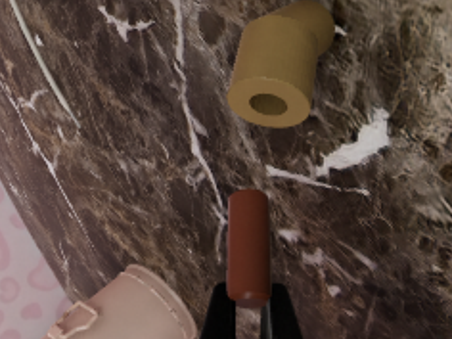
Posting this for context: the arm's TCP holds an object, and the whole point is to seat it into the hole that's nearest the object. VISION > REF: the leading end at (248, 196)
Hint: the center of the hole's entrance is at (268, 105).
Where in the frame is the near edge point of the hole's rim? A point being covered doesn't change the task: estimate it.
(270, 94)
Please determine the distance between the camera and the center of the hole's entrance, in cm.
15.6 cm
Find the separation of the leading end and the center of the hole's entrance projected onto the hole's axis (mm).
35.2 mm
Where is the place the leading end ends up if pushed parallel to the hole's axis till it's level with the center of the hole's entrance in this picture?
(268, 97)
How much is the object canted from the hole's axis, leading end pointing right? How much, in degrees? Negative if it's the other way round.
-11
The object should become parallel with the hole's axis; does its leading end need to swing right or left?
right
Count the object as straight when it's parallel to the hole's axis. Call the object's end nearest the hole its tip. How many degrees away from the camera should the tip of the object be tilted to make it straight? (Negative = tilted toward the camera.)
-8°
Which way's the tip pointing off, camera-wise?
Away from the camera.
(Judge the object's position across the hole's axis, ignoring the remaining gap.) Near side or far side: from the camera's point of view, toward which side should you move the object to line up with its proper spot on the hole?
Far side
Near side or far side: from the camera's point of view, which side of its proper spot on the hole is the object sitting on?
Near side
